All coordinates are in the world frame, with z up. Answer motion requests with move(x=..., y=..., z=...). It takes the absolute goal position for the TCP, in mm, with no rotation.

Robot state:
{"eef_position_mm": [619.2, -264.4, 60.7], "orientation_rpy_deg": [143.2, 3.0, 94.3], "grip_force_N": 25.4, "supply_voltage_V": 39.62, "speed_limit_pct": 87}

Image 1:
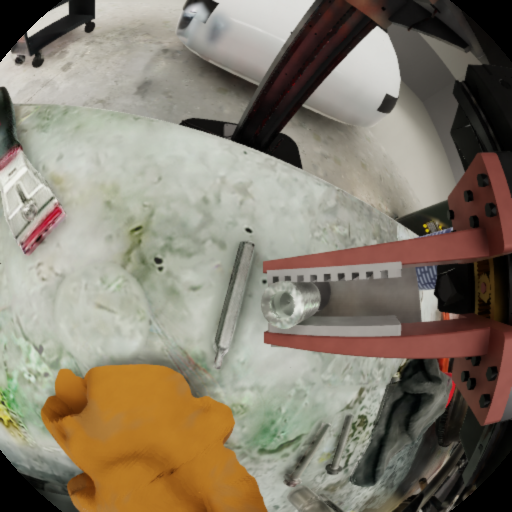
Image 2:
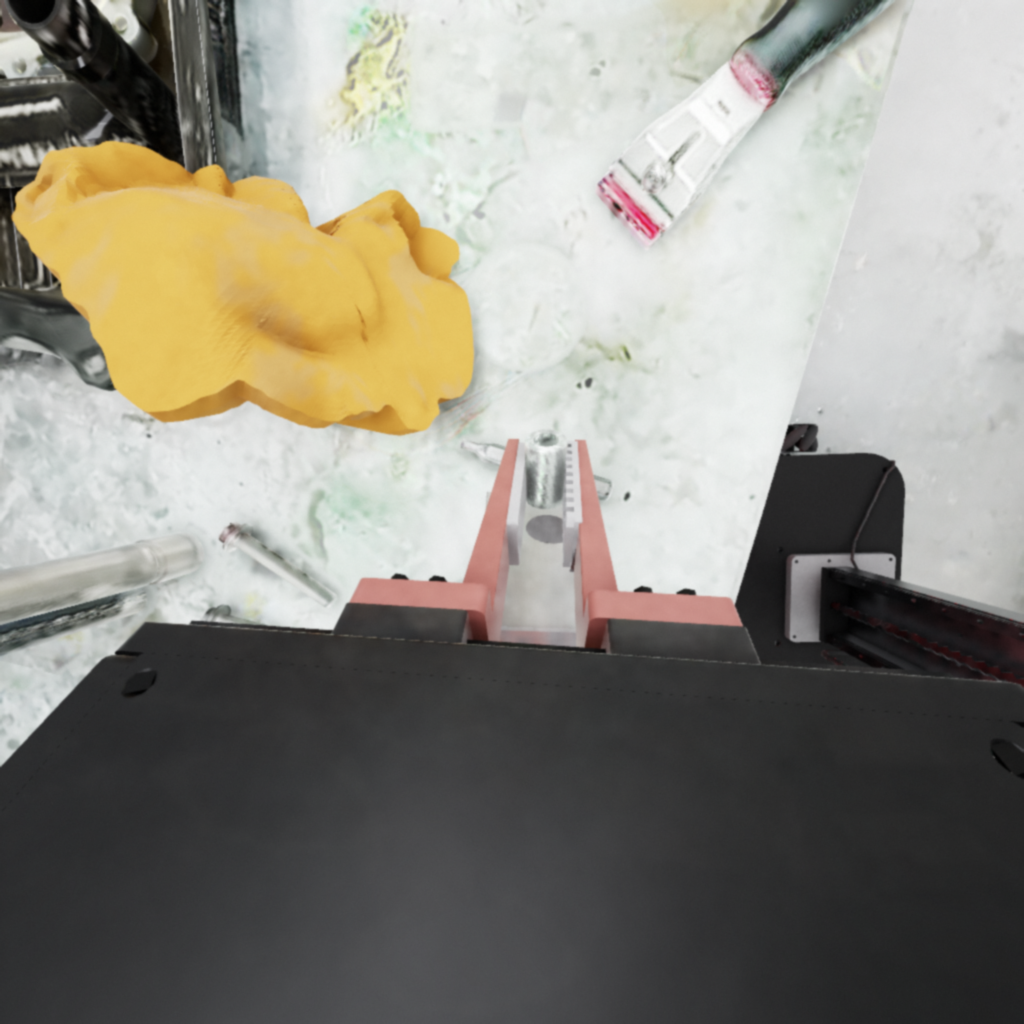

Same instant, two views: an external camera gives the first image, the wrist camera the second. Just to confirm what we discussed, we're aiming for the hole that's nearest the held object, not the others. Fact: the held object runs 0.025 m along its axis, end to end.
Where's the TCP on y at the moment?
-264.4

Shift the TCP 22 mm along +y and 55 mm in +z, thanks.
move(x=619.2, y=-242.4, z=115.7)

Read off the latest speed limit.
87%
